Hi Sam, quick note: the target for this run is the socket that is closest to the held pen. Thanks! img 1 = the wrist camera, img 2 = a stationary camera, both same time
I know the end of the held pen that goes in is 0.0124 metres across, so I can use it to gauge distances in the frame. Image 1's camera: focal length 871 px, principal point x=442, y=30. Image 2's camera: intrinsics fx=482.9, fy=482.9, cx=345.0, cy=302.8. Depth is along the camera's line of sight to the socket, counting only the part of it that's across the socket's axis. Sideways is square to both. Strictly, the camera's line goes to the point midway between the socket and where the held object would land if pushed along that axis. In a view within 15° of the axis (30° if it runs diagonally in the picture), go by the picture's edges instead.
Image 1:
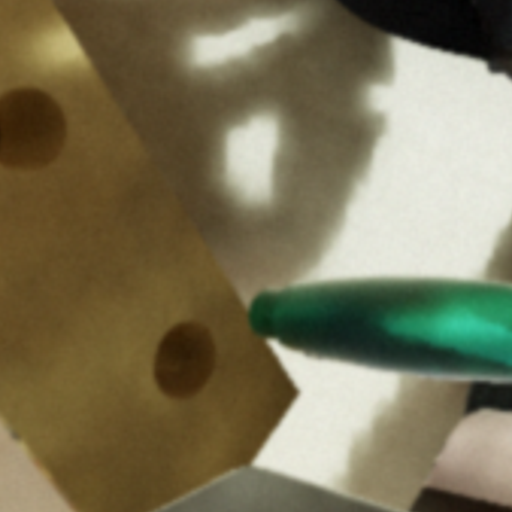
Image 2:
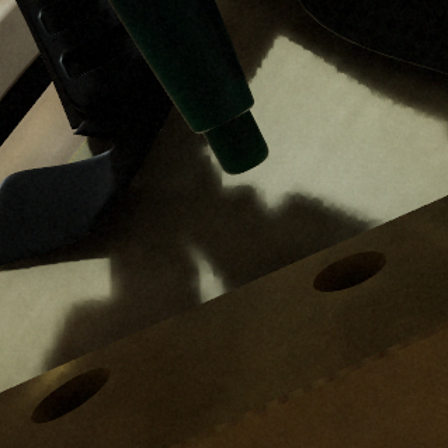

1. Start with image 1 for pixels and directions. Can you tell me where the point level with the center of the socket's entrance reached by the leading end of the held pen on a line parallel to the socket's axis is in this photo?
x=181, y=305

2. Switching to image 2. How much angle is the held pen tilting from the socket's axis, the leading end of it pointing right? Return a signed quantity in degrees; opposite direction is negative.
3

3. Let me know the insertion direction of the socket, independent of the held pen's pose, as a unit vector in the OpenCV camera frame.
[0.35, 0.83, 0.43]

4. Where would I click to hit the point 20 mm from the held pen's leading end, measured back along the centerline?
x=181, y=34

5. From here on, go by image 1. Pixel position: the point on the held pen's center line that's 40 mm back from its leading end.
x=453, y=327

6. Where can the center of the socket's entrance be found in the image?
x=185, y=360

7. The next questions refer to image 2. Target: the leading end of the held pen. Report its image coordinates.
x=249, y=166

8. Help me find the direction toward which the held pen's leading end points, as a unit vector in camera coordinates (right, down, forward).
[0.39, 0.80, 0.46]

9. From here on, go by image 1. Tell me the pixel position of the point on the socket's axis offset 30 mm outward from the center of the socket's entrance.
x=307, y=377

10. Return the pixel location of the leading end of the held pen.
x=263, y=313

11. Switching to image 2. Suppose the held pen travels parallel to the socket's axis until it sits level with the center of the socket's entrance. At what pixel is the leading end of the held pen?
x=301, y=280

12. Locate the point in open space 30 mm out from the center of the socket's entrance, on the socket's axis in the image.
x=276, y=90

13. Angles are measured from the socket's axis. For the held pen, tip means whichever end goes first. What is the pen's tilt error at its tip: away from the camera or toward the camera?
The tip is off by 2° away from the camera.

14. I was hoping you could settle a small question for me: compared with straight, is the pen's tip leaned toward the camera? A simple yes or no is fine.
No

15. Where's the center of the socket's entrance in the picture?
x=349, y=270

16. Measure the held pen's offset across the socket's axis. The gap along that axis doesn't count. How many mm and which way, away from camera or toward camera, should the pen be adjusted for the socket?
5 mm toward the camera.

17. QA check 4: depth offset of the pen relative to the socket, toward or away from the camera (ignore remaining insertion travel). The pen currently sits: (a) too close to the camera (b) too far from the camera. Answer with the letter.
b
